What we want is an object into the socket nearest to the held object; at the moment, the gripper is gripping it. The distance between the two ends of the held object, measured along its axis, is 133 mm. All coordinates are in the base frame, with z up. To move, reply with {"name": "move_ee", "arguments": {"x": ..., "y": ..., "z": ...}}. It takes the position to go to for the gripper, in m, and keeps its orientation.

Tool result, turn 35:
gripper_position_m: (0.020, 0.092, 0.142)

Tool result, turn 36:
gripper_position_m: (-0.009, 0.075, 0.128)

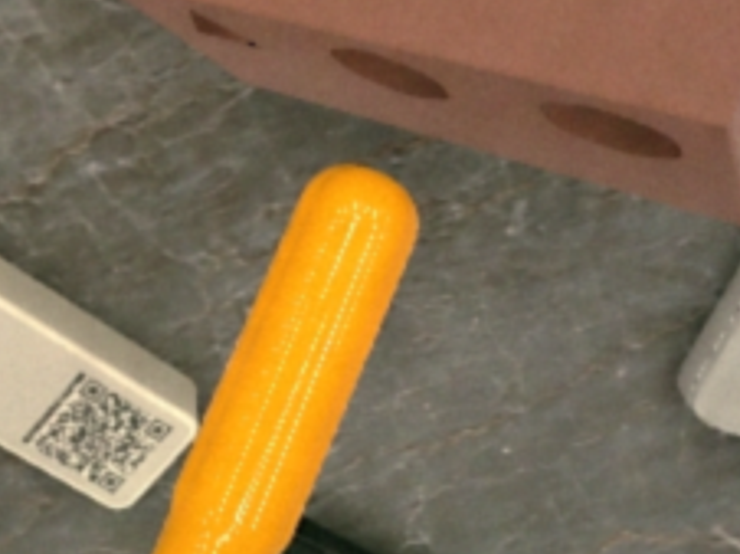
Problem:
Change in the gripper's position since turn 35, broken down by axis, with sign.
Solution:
(-0.029, -0.017, -0.014)
